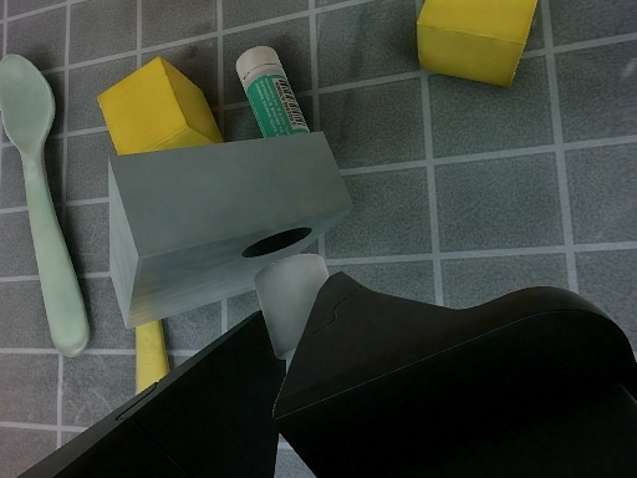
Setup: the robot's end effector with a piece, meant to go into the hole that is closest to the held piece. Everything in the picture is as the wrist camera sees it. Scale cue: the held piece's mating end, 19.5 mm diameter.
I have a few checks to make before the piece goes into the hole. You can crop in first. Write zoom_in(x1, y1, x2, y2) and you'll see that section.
zoom_in(190, 180, 350, 340)
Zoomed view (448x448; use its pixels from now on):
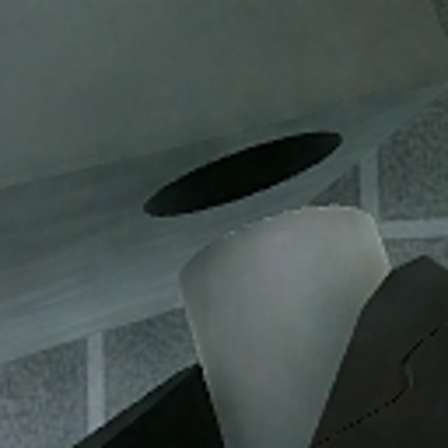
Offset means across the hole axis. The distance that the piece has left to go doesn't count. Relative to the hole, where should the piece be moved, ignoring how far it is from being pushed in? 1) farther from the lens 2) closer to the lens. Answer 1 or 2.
1
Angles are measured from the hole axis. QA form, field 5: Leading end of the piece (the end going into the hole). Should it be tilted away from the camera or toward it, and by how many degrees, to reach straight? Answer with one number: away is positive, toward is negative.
-10°
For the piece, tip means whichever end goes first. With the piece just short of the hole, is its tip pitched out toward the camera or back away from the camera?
Back away from the camera
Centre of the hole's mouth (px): x=244, y=175
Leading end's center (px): x=276, y=251
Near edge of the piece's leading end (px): x=264, y=217
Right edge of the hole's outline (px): x=343, y=139
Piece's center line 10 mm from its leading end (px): x=307, y=351
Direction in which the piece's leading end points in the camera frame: [-0.31, -0.88, 0.37]
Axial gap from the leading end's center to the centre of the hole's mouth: 9.0 mm
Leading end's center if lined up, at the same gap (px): x=275, y=259
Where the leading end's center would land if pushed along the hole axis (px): x=244, y=164
